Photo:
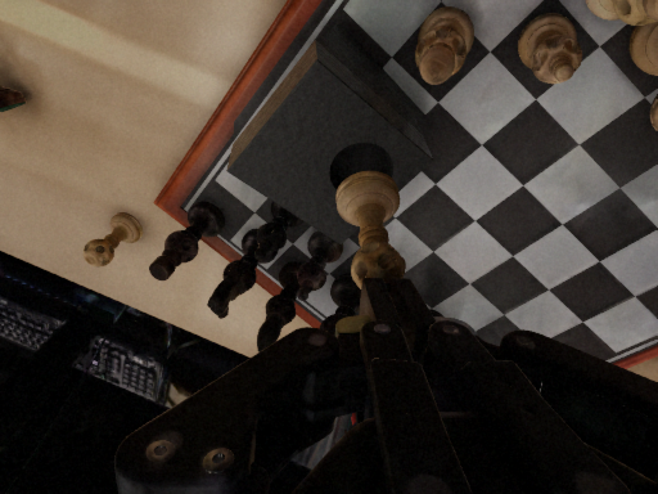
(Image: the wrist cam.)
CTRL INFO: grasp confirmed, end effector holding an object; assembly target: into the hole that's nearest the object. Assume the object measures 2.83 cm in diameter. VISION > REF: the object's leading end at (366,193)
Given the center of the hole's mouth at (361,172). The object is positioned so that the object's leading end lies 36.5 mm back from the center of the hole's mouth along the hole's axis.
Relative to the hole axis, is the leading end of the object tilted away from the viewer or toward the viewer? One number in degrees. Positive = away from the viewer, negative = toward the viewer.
-9

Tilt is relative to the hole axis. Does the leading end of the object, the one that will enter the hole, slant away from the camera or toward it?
toward

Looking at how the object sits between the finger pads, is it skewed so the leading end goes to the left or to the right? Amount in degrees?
0 deg

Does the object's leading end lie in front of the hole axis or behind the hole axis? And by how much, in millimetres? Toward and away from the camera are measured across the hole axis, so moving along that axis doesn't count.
10.2 mm in front

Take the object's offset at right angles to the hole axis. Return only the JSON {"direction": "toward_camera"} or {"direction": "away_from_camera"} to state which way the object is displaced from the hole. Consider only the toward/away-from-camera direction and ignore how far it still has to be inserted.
{"direction": "toward_camera"}

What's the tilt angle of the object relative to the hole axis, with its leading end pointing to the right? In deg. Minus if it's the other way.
3
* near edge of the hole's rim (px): (355,143)
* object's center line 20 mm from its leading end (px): (371,225)
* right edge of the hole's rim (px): (393,164)
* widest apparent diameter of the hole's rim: 65 px
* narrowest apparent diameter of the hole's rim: 55 px
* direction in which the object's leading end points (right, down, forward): [-0.04, -0.75, 0.66]
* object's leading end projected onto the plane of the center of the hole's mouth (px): (358,155)
